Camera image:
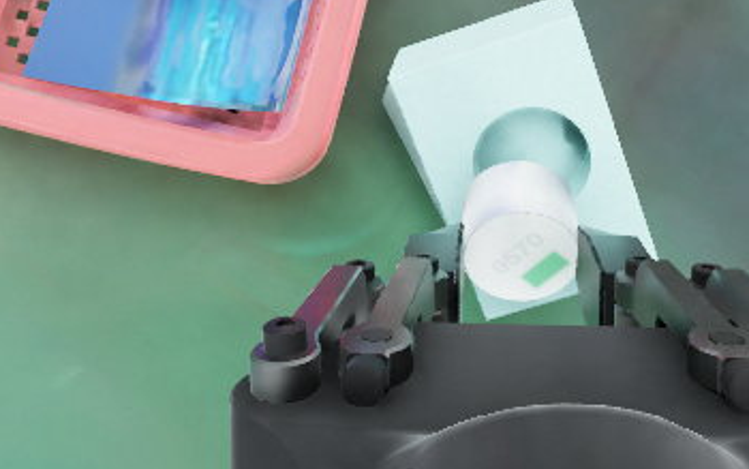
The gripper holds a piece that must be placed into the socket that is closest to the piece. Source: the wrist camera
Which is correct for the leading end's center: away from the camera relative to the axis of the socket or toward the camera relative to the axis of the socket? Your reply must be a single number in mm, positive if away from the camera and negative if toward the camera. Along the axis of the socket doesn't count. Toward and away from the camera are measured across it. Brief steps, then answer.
Leading end at [518, 206], socket at [531, 162]
Gap along the axis ≈ 6.9 mm
Pushed straight in, it lands at [517, 195]
Its miss has a component of 31.5 px away from the camera
Scale that way ≈ 3.11 px/mm
Offset = 31.5 / 3.11 = 10.1 mm
Answer: 10.1
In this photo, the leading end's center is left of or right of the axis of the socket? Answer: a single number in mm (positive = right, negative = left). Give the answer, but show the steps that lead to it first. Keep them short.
Leading end at [518, 206], socket at [531, 162]
Gap along the axis ≈ 6.9 mm
Pushed straight in, it lands at [517, 195]
Its miss has a component of 16.3 px left
Scale that way ≈ 3.41 px/mm
Offset = 16.3 / 3.41 = 4.8 mm
Answer: -4.8
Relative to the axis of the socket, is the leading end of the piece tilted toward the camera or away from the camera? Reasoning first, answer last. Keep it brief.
Leading end at [518, 206]
20 mm back along its center line: [520, 254]
If it were straight, that would be at [520, 241]
The difference has a component of 13.5 px away from the camera
At about 3.36 px/mm, that's 13.5 / 3.36 = 4.0 mm
Its rear end leans asin(4.0 / 20) = 12° that way, so its leading end points toward the camera
Answer: Toward
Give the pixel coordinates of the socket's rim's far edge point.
[535, 216]
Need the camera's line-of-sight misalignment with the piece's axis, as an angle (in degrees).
39
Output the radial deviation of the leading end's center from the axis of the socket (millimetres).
11.2
